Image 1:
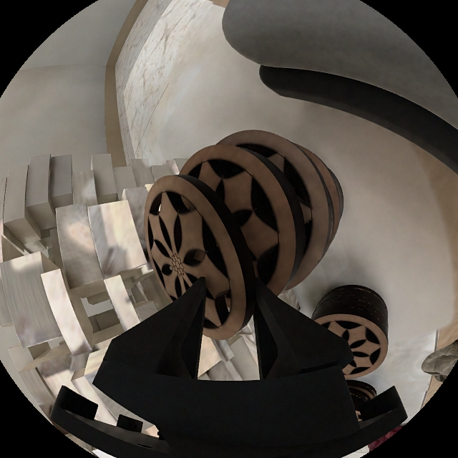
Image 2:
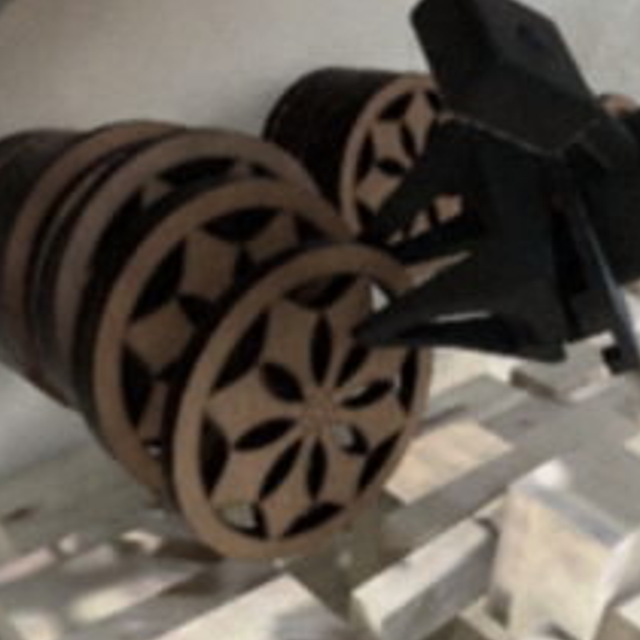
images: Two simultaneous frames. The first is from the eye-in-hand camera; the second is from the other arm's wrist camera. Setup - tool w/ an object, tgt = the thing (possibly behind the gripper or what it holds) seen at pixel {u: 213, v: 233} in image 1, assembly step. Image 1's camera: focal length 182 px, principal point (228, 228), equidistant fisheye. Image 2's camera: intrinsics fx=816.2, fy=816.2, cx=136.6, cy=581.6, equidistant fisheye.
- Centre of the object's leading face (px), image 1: (187, 260)
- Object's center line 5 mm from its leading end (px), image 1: (182, 263)
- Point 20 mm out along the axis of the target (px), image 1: (193, 239)
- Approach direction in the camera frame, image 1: [0.69, -0.20, 0.70]
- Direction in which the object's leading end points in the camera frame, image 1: [0.69, -0.23, 0.69]
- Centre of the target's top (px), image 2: (247, 348)
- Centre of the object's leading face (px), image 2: (302, 403)
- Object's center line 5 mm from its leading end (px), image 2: (311, 408)
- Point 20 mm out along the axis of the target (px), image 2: (279, 365)
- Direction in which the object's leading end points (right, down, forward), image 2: [-0.51, -0.53, 0.68]
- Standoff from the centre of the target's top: 19.3 mm
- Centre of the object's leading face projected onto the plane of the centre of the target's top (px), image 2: (273, 386)
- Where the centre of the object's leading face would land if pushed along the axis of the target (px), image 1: (205, 254)
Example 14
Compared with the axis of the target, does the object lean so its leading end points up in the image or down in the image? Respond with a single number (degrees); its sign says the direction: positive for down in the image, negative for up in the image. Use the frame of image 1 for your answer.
-1
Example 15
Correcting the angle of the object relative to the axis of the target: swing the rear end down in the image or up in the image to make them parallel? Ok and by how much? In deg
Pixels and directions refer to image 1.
Up, 1 degree
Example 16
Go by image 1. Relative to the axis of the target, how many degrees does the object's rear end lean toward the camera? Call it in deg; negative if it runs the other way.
-1
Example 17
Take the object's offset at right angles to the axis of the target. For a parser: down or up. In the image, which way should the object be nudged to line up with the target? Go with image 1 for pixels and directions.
up
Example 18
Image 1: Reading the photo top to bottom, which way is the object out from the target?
Toward the bottom
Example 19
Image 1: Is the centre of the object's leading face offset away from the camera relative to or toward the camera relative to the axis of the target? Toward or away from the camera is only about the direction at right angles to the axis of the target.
Away
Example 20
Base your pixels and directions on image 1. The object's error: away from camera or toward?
Away from the camera.
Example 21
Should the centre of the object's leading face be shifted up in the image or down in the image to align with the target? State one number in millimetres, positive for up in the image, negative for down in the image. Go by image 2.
8.6
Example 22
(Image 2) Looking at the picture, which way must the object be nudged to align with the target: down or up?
Up
